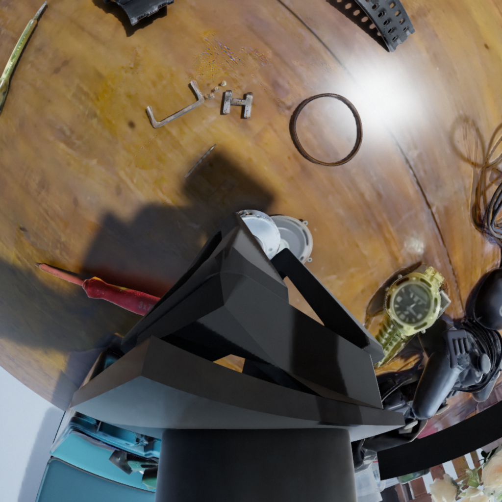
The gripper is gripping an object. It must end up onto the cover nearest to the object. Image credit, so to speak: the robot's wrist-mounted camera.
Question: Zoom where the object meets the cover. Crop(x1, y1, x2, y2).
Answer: crop(110, 100, 360, 350)
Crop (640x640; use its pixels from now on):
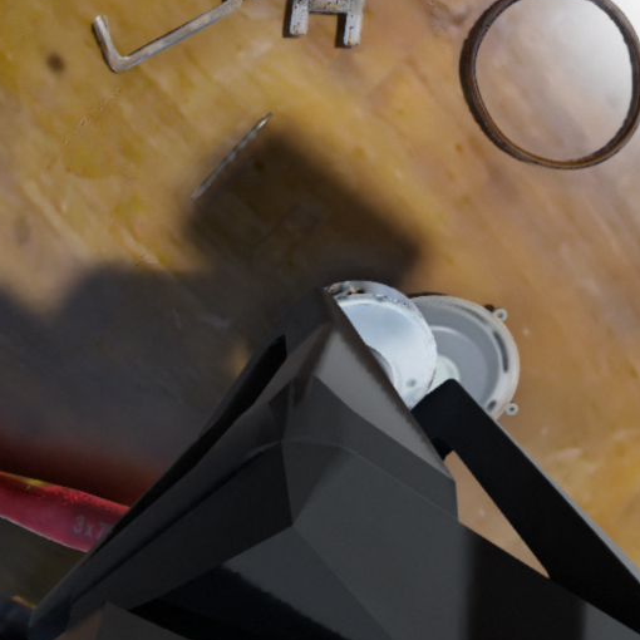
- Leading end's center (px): (353, 353)
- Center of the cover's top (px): (429, 383)
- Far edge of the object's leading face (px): (364, 416)
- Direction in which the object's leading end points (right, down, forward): [-0.16, -0.51, 0.84]
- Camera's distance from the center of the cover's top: 15.6 cm
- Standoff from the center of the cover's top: 4 mm
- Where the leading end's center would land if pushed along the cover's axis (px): (353, 345)
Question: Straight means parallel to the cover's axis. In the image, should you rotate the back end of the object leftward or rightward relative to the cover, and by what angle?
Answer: Leftward, 7°
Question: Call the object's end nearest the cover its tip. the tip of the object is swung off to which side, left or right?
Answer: left
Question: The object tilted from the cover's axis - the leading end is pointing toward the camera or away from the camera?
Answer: Toward
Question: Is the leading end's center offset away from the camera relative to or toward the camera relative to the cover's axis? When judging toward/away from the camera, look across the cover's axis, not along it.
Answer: Toward
